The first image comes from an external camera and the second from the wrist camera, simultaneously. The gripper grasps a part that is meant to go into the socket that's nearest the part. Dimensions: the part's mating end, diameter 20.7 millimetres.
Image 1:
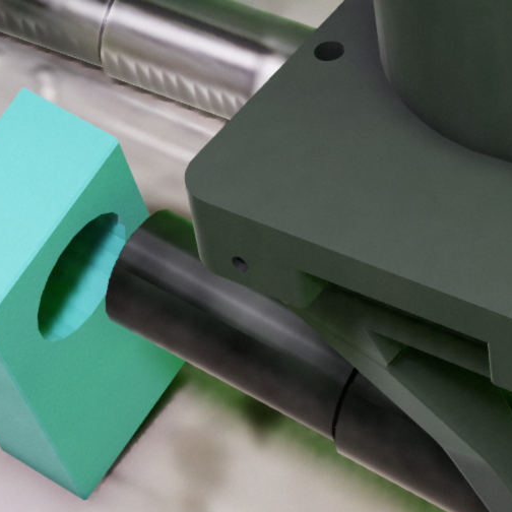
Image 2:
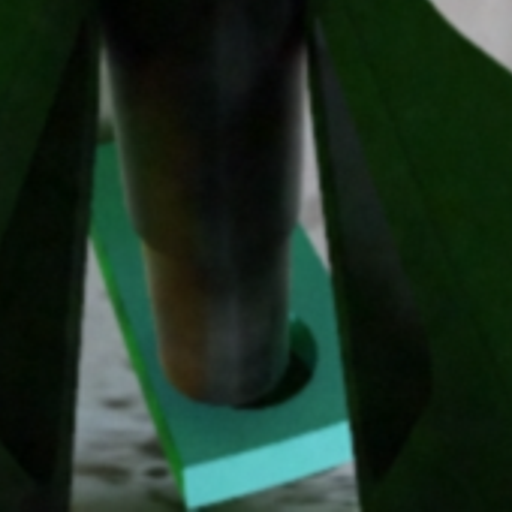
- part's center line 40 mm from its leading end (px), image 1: [341, 371]
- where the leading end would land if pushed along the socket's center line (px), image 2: [224, 379]
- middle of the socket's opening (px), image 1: [82, 277]
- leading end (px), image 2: [224, 357]
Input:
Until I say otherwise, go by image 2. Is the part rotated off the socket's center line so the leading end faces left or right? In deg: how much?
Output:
right, 1°
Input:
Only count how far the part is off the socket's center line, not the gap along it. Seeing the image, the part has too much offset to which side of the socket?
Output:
The left
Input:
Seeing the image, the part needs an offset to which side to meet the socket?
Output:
The right
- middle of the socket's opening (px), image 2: [247, 353]
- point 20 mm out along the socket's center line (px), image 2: [249, 297]
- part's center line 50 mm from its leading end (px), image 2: [213, 184]
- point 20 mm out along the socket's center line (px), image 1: [177, 332]
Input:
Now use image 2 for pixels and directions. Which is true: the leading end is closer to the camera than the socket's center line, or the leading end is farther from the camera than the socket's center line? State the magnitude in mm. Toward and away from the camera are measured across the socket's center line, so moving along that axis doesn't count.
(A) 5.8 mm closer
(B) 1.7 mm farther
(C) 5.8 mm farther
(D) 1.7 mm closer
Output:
A
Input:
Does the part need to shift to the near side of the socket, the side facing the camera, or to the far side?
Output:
far
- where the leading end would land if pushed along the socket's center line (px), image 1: [96, 240]
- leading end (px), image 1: [138, 264]
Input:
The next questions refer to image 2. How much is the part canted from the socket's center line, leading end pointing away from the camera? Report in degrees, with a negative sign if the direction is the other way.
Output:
1
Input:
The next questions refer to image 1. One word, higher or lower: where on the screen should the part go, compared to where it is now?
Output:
lower
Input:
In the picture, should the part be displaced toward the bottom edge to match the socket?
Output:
Yes
